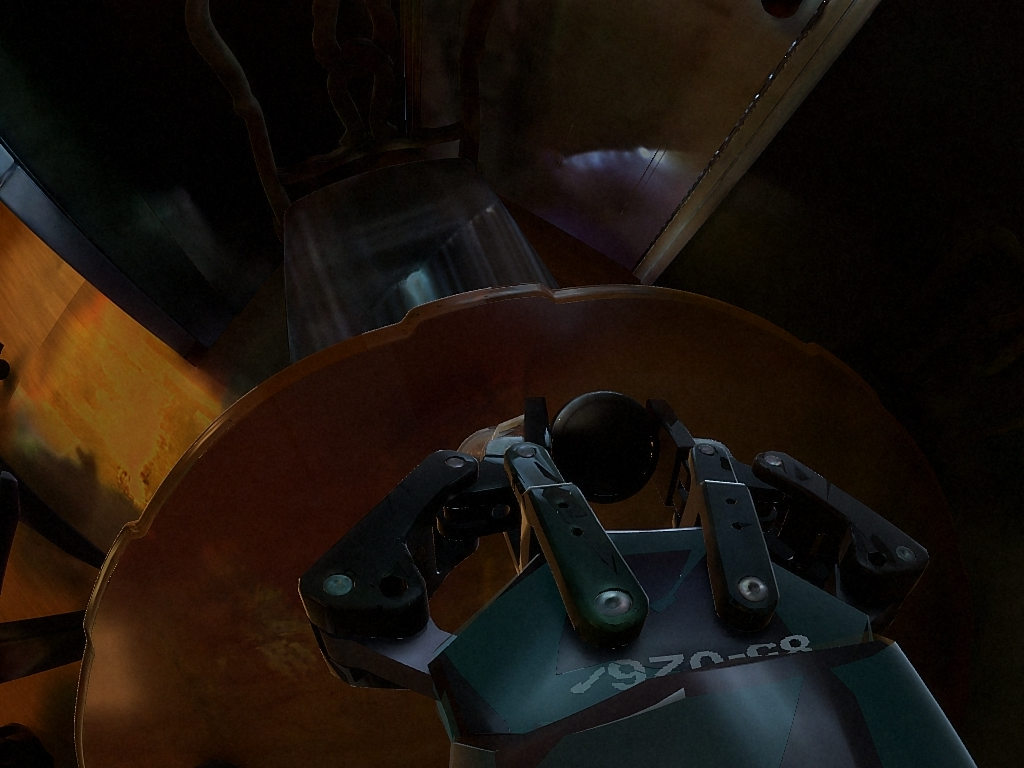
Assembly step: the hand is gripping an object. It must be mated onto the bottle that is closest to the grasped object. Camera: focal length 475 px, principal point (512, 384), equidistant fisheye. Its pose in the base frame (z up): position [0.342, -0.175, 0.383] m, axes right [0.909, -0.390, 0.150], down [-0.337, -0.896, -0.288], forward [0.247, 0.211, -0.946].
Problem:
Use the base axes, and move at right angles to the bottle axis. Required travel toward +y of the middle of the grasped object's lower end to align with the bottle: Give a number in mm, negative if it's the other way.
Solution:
+9.0

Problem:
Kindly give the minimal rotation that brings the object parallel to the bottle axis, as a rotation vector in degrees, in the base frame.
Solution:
[-11, 12, 0]

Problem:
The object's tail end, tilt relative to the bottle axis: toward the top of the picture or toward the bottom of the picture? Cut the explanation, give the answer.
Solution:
Down

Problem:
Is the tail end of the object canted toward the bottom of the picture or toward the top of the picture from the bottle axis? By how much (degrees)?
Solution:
Down, 14.6°

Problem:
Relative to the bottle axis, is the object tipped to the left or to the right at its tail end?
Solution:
Left

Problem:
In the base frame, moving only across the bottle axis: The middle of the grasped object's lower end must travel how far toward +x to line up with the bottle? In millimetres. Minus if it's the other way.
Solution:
-17.2

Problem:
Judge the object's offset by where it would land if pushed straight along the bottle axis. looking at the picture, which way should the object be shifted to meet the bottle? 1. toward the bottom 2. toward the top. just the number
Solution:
2

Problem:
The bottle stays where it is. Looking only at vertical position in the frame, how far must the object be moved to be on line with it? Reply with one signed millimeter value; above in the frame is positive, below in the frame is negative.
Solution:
+1.5 mm

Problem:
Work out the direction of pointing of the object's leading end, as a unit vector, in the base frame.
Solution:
[0.21, 0.18, -0.96]

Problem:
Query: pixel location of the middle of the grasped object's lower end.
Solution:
(596, 443)

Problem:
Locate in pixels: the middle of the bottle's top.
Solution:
(525, 450)

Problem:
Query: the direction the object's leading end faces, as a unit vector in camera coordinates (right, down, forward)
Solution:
[-0.02, 0.04, 1.00]

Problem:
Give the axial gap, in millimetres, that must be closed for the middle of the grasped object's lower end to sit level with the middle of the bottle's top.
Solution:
Unclear from nearly end-on: roughly 14 to 34 mm. A look from the side would help.

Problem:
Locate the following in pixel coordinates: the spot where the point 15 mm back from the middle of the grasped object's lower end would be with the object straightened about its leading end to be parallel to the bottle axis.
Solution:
(611, 435)

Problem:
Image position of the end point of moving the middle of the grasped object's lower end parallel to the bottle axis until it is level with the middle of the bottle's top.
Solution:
(573, 455)
